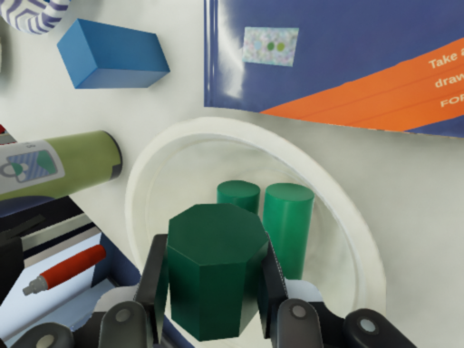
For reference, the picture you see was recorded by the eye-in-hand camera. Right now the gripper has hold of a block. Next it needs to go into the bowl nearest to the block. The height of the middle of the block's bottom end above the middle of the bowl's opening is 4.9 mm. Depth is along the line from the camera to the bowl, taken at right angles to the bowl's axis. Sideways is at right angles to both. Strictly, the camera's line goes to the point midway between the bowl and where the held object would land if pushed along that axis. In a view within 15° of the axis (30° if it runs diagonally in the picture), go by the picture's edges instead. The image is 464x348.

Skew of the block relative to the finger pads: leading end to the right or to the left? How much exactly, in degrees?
40 deg right
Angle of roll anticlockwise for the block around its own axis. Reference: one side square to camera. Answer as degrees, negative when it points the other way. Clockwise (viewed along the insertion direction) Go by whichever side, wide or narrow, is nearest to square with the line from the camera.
32
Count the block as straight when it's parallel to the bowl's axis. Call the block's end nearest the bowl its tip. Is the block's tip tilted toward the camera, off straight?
Yes.
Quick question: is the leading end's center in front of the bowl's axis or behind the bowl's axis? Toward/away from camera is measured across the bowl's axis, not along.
in front
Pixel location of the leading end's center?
(240, 244)
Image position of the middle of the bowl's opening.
(221, 263)
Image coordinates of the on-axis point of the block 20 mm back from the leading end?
(214, 268)
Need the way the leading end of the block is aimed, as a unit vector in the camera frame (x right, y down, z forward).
[0.59, -0.32, 0.74]
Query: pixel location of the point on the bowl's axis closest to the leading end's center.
(216, 268)
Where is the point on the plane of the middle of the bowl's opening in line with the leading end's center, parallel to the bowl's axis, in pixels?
(245, 239)
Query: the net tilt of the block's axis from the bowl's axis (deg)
6
